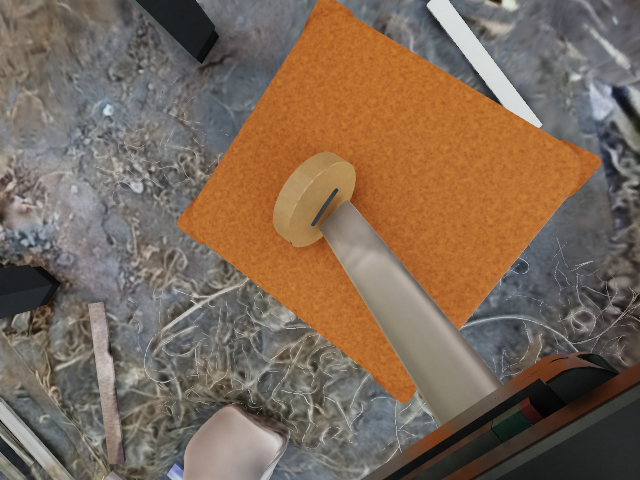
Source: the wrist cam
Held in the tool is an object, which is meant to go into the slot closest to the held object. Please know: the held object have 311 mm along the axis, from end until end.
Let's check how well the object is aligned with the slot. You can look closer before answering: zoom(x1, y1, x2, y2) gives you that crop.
zoom(280, 130, 460, 310)
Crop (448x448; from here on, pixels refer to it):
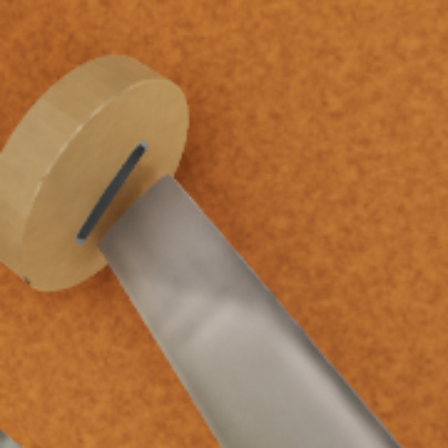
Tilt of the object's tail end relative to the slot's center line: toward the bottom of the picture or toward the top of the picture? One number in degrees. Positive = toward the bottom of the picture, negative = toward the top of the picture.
+12
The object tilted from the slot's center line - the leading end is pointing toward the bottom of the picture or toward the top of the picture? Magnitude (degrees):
12 deg up
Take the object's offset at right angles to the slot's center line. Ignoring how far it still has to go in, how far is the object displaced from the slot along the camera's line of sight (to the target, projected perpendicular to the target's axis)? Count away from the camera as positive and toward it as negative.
+11.3 mm
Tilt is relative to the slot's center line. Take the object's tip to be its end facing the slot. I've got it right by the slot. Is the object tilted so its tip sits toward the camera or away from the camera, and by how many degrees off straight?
Tip away from the camera, 26°
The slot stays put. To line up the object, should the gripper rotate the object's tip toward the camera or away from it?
Rotate the tip 26° toward the camera.
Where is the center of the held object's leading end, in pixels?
(134, 211)
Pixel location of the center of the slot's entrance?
(110, 192)
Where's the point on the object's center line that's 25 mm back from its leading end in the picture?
(172, 265)
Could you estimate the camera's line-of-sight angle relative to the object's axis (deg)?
42
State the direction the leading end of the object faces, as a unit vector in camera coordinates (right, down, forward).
[-0.35, -0.60, 0.72]
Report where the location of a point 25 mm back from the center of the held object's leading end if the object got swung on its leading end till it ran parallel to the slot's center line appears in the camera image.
(204, 262)
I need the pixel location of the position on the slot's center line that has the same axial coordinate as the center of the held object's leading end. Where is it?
(121, 200)
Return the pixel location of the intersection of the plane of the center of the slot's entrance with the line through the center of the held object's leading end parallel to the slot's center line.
(124, 204)
